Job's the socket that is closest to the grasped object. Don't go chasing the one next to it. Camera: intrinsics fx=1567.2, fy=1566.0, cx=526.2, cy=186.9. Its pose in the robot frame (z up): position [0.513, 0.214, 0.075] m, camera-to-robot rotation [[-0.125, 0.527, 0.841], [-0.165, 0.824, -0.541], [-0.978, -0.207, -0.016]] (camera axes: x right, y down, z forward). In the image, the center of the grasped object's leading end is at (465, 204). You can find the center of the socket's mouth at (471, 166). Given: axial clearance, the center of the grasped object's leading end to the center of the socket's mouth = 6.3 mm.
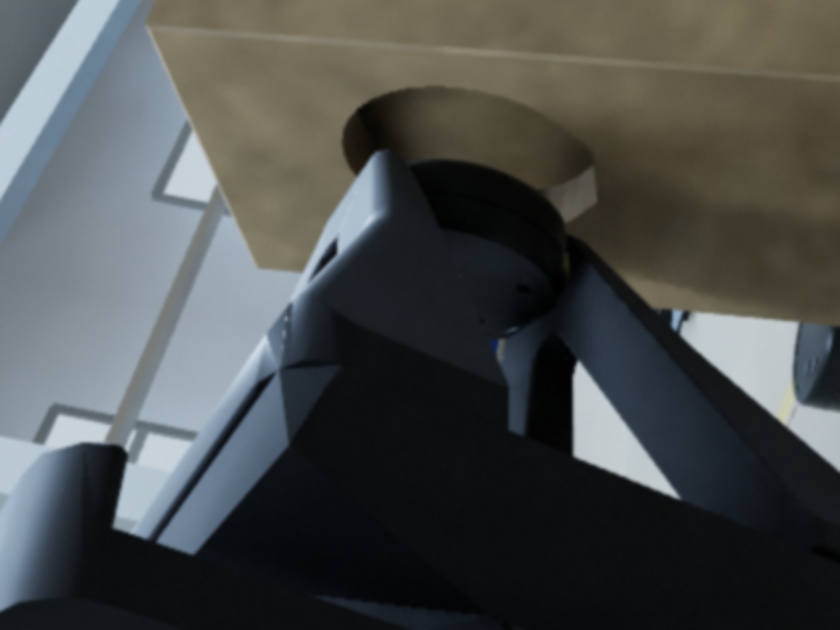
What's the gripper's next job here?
It's lined up and straight, so push it straight in.
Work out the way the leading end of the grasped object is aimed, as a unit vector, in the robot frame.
[0.00, -1.00, 0.01]
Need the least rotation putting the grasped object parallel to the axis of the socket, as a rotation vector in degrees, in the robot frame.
[0, 0, 0]
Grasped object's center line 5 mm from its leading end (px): (458, 236)
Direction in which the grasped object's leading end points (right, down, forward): [0.16, -0.83, 0.54]
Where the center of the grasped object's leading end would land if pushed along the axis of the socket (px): (473, 165)
